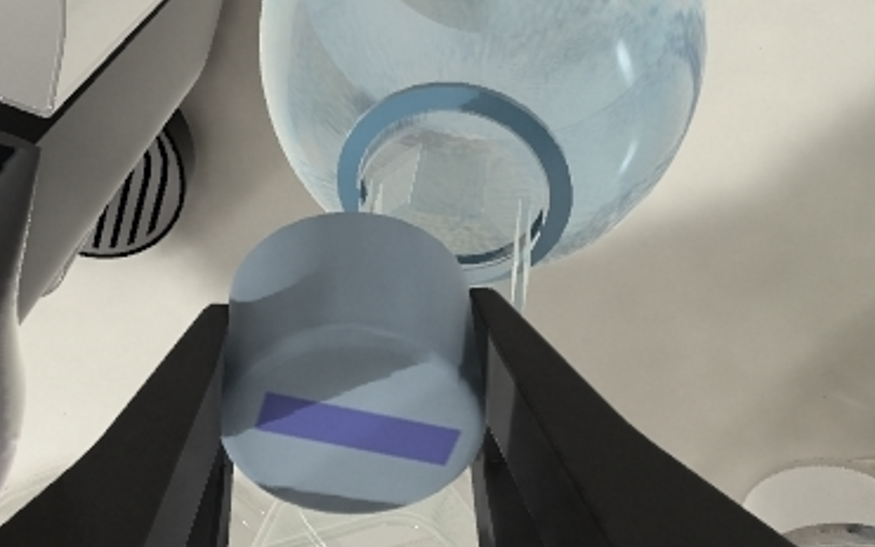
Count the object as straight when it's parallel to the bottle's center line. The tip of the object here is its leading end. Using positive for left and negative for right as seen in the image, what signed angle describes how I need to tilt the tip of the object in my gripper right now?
-12°

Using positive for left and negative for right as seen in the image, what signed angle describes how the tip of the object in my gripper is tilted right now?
12°

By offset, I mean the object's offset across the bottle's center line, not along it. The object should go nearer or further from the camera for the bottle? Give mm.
Nearer, 1.8 mm.

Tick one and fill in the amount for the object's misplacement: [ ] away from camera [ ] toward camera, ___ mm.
Away from camera, 1.8 mm

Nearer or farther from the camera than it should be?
farther

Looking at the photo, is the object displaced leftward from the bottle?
Yes

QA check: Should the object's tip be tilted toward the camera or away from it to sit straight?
The tip should be tilted 2° away from the camera.
